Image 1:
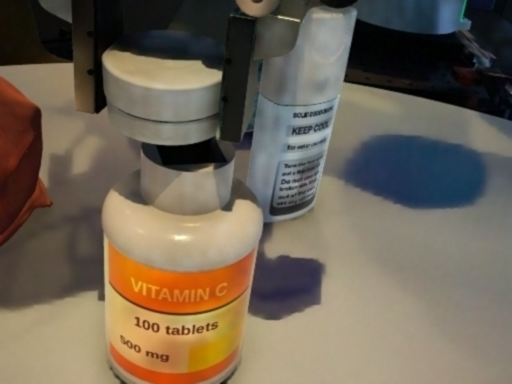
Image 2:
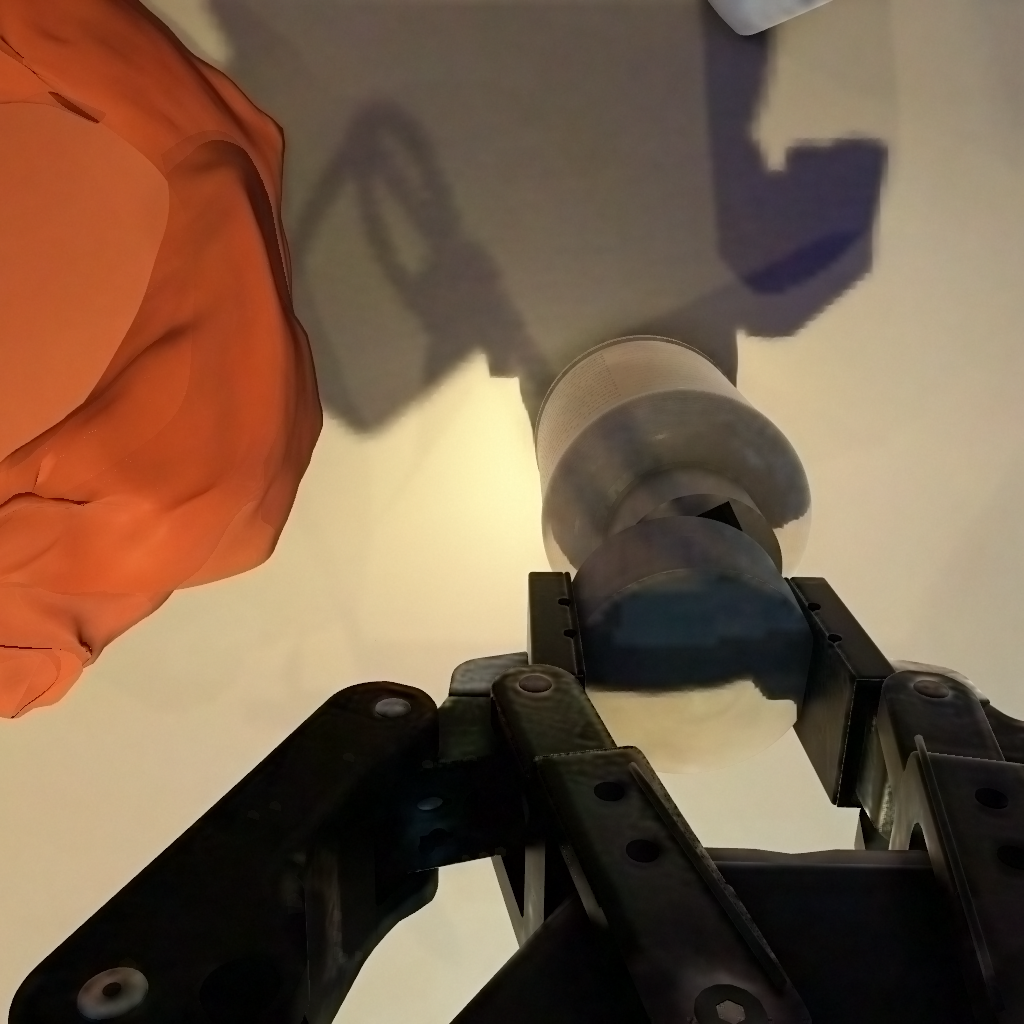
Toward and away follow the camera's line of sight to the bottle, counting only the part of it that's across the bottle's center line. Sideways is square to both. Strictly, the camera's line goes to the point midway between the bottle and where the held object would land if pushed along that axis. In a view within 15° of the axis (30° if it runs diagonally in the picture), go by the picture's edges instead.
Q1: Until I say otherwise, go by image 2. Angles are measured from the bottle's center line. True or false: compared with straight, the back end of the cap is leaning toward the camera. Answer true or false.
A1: false
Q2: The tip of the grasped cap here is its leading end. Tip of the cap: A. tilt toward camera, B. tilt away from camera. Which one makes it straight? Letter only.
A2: B
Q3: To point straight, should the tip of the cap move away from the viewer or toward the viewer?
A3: away
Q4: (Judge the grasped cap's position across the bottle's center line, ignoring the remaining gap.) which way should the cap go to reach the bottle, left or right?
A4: right
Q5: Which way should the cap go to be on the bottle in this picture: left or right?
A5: right
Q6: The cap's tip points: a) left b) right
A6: b
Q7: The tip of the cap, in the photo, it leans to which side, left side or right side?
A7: right
